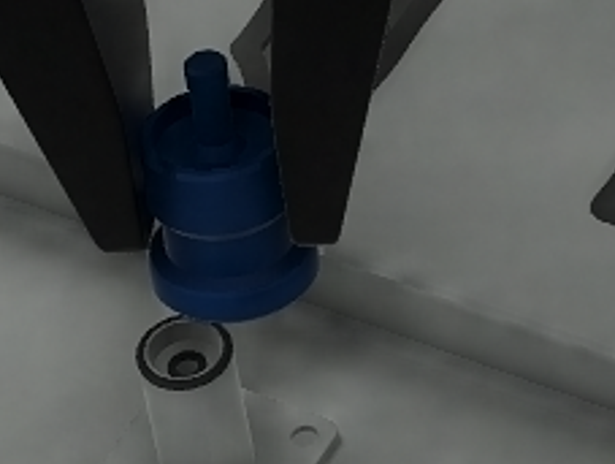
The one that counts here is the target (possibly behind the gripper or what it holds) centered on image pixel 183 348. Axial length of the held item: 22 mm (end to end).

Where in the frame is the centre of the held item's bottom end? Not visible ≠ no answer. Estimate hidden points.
(236, 273)
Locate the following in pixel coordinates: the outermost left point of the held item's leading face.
(151, 288)
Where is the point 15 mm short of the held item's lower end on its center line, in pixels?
(213, 131)
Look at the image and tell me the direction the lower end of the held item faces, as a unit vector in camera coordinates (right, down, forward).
[0.12, 0.77, 0.63]
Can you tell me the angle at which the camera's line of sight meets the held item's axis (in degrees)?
53 degrees
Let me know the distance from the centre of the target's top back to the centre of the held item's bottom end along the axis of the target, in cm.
1.01 cm
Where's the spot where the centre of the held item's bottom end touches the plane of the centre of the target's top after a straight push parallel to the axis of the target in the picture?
(251, 351)
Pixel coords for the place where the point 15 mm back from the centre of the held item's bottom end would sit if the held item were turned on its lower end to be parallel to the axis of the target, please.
(211, 155)
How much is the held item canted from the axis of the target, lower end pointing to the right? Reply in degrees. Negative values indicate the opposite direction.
-2
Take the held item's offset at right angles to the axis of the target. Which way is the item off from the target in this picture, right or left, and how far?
Right, 5.7 mm
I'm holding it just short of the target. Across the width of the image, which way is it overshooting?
To the right.
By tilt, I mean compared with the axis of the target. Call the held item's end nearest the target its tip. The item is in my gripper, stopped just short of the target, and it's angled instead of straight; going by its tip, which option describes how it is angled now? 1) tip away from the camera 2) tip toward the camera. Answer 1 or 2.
2
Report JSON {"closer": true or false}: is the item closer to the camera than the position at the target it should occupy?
{"closer": true}
